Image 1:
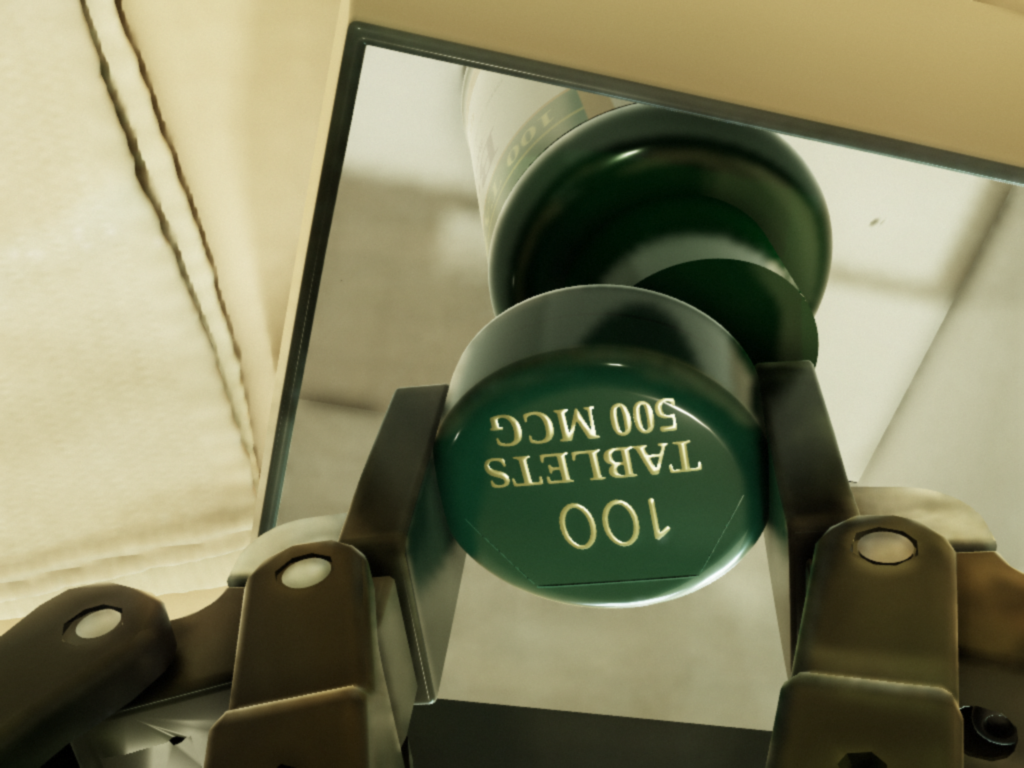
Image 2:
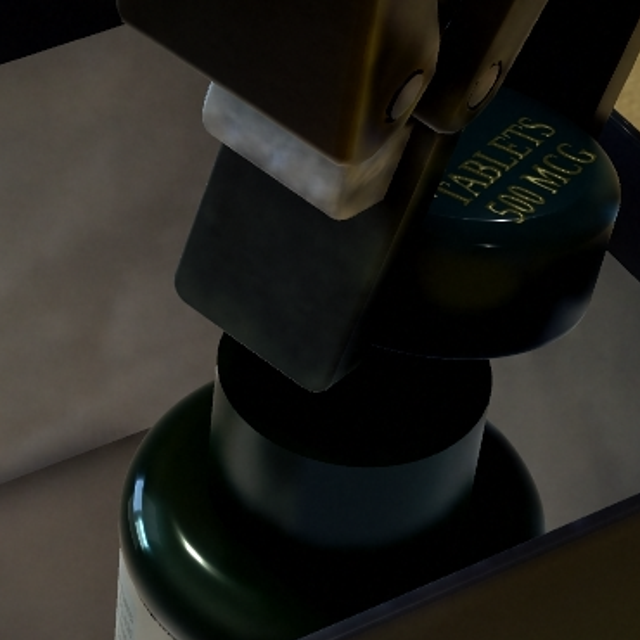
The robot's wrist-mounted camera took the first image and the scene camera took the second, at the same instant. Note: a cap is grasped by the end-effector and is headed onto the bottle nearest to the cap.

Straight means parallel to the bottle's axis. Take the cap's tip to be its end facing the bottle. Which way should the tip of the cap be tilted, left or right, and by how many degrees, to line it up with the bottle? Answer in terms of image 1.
Left, 11.7 degrees
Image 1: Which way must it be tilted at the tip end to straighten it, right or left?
left
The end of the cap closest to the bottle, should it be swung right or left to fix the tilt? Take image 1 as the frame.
It should be swung left.
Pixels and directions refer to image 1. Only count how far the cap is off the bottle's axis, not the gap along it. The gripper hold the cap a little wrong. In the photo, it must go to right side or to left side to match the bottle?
Right side
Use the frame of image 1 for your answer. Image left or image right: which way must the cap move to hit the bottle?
Image right
